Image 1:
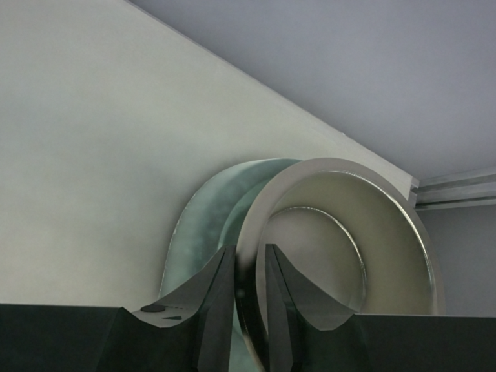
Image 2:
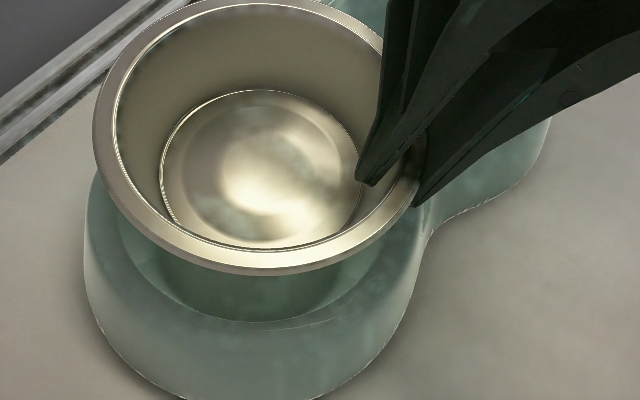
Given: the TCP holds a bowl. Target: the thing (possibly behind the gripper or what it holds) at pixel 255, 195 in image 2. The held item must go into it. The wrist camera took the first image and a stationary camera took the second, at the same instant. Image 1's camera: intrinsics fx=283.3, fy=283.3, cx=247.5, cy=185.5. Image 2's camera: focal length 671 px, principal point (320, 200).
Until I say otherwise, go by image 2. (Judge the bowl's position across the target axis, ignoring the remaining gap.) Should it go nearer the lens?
Yes

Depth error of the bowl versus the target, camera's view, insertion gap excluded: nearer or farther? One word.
farther

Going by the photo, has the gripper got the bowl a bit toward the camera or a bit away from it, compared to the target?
A bit away from the camera, 8.3 mm.

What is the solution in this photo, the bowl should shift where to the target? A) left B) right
A

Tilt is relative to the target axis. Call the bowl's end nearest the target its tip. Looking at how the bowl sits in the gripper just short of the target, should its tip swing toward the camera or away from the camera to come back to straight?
Its tip should swing 7° toward the camera.

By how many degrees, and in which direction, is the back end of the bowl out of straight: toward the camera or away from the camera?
7°, toward the camera

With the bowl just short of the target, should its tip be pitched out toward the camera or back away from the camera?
Out toward the camera
